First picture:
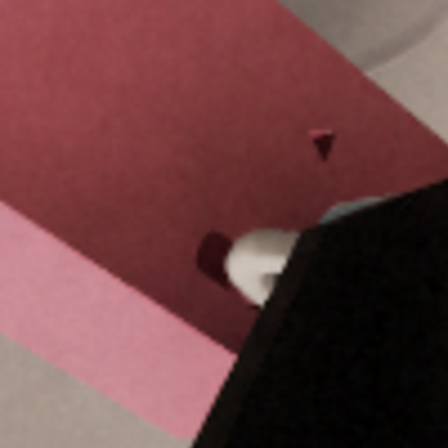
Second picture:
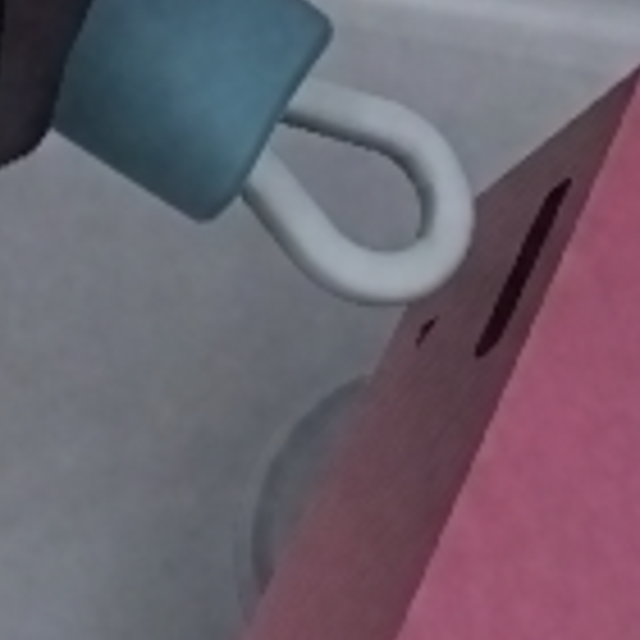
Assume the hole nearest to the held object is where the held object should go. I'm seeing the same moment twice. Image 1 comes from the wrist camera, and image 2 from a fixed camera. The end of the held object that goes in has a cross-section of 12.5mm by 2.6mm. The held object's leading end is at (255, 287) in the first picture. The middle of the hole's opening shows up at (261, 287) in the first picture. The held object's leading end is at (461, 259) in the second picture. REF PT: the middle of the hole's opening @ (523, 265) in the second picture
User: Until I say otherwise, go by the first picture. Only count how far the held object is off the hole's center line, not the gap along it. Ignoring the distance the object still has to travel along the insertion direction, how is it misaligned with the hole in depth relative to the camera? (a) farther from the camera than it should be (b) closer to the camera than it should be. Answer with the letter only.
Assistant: b
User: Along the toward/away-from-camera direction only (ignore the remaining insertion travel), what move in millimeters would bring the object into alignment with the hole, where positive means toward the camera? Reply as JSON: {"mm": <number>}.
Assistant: {"mm": -4.0}
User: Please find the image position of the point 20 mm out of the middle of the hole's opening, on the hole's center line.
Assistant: (446, 271)
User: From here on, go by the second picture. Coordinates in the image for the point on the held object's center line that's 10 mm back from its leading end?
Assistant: (315, 160)
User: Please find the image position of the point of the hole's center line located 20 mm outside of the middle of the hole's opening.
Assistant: (241, 75)
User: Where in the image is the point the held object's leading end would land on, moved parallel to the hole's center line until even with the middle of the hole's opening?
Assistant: (520, 299)
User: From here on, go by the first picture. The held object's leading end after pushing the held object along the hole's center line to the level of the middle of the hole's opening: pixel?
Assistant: (220, 290)
